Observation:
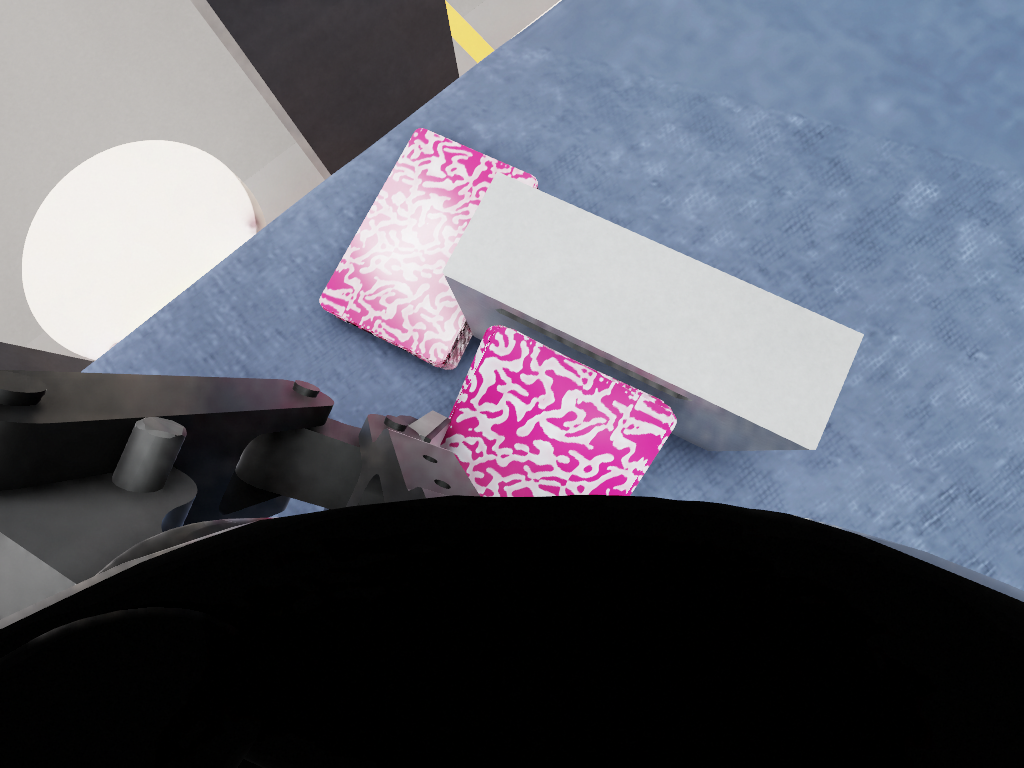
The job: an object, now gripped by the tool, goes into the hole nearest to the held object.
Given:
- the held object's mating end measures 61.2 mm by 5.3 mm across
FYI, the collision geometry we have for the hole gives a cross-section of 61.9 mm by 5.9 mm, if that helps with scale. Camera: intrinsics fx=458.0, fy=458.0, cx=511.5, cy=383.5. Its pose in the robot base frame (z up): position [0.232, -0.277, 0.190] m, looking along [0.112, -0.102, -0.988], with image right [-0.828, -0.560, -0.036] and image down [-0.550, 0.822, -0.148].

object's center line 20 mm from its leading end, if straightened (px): (556, 425)
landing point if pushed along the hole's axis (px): (591, 354)
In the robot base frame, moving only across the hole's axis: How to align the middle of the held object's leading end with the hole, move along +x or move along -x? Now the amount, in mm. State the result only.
0.5 mm +x
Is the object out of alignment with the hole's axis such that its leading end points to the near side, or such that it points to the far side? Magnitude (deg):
21° to the near side
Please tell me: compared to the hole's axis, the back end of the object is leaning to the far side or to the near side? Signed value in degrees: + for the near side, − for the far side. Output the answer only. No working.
-21
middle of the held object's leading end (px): (586, 363)
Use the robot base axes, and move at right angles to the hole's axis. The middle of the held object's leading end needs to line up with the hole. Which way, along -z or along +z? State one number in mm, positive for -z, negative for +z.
-0.5
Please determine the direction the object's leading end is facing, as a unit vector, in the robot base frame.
[0.10, -0.93, 0.36]
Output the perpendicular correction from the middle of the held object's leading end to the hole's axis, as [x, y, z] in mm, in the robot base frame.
[0.5, 0.1, 0.5]
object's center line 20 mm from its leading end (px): (555, 422)
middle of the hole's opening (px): (590, 353)
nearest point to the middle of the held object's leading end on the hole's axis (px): (585, 362)
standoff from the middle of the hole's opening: 2.9 mm
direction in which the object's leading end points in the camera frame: [0.42, -0.87, -0.25]
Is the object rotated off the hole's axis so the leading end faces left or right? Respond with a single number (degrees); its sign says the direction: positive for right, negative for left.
1
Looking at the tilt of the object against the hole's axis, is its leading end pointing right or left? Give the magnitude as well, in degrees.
1° right
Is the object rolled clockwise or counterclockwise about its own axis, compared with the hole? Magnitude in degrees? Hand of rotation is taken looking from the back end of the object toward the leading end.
7° clockwise
